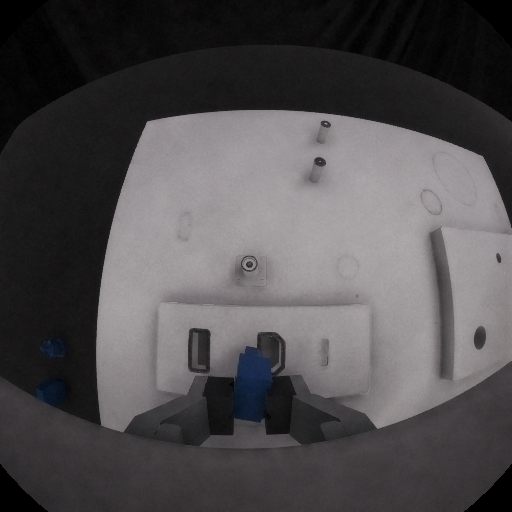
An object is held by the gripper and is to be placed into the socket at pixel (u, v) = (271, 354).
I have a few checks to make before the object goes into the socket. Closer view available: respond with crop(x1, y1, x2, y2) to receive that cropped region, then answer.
crop(210, 290, 330, 410)
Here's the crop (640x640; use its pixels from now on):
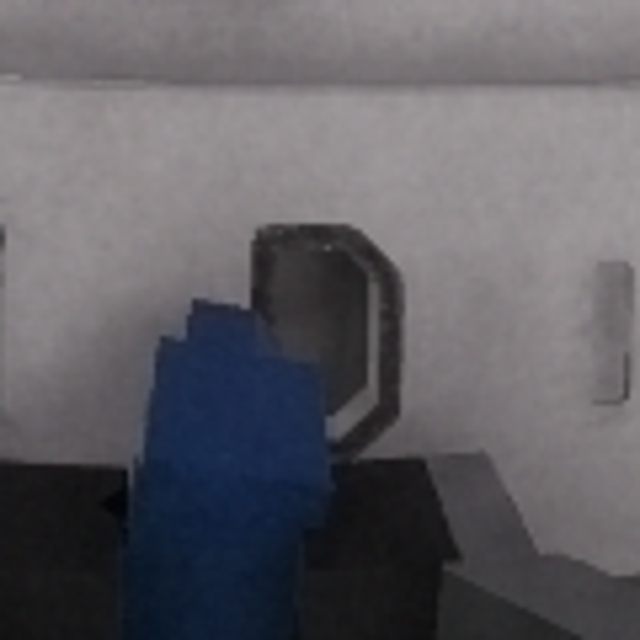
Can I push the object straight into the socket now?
Not yet. Tilt the object's tail end 20 degrees toward the top of the picture, pivoting on its leading end. Move the object 9 mm to the right and 3 mm toward the top of the picture. Then guide it straight in.
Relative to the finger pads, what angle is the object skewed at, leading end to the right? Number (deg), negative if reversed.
5
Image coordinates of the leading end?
(221, 393)
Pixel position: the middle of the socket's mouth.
(326, 346)
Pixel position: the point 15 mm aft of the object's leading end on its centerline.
(210, 492)
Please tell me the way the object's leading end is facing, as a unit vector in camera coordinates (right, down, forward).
[0.04, -0.07, 1.00]
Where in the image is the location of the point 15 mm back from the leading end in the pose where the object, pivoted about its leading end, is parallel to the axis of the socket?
(212, 429)
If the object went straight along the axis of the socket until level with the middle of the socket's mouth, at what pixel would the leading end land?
(226, 372)
